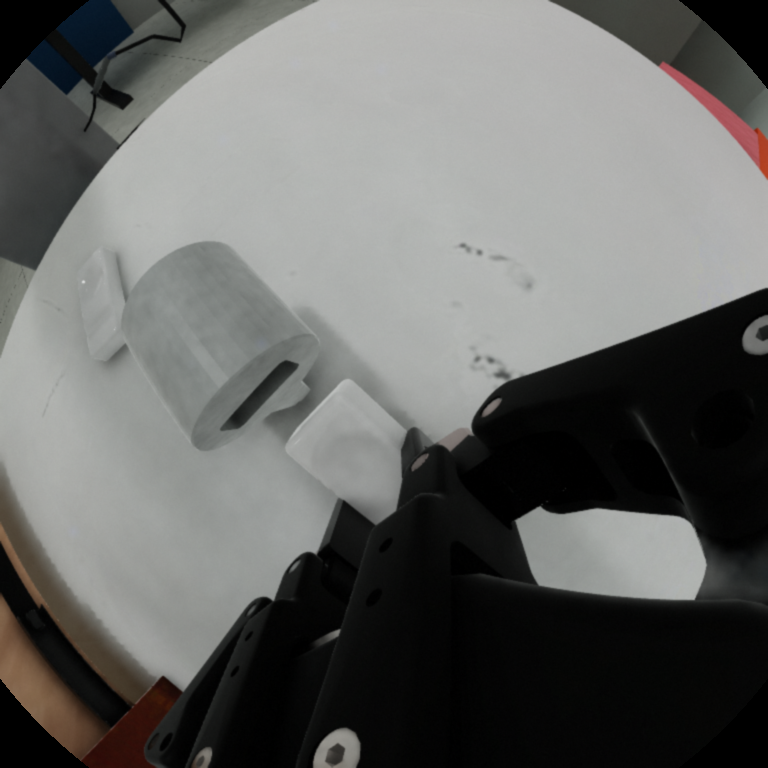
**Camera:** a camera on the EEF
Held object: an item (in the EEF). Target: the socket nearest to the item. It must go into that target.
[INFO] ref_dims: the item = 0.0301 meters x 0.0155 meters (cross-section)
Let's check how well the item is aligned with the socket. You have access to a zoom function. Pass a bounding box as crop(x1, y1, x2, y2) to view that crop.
crop(170, 310, 460, 600)
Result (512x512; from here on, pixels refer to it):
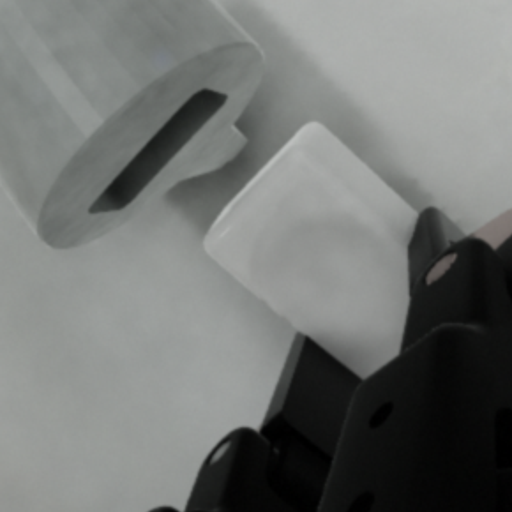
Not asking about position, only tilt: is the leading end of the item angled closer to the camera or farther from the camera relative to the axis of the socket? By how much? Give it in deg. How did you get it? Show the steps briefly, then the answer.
If it were straight, the item would be seen about 81° from end-on
It's seen about 93° from end-on
Its tail end leans 93 - 81 = 12° farther from the camera, so its leading end points closer to the camera
So: 12 deg closer
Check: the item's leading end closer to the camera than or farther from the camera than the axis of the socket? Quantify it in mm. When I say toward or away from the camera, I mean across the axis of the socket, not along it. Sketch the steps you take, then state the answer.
Leading end at [253, 180], socket at [158, 153]
Gap along the axis ≈ 14.4 mm
Pushed straight in, it lands at [201, 123]
Its miss has a component of 6.5 px farther from the camera
Scale that way ≈ 1.58 px/mm
Offset = 6.5 / 1.58 = 4.1 mm
So: 4.1 mm farther
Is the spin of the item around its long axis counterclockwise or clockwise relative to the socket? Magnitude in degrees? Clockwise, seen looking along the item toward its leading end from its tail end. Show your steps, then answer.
Across its leading end, its midline runs from [208, 226] to [304, 127]
Matched to the socket, that would run from [201, 236] to [308, 121]
So it's rolled about 19° counterclockwise
So: 19 deg counterclockwise
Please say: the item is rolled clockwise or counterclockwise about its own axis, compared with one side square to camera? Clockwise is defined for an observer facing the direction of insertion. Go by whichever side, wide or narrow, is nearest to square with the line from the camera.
Counterclockwise
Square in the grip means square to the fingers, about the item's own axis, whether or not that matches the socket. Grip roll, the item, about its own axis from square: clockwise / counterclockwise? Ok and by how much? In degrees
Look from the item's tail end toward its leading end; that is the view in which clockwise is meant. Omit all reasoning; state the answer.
12 deg counterclockwise
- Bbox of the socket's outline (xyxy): [82, 85, 231, 215]
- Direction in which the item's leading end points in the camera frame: [-0.72, -0.68, -0.14]
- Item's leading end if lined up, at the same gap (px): [210, 214]
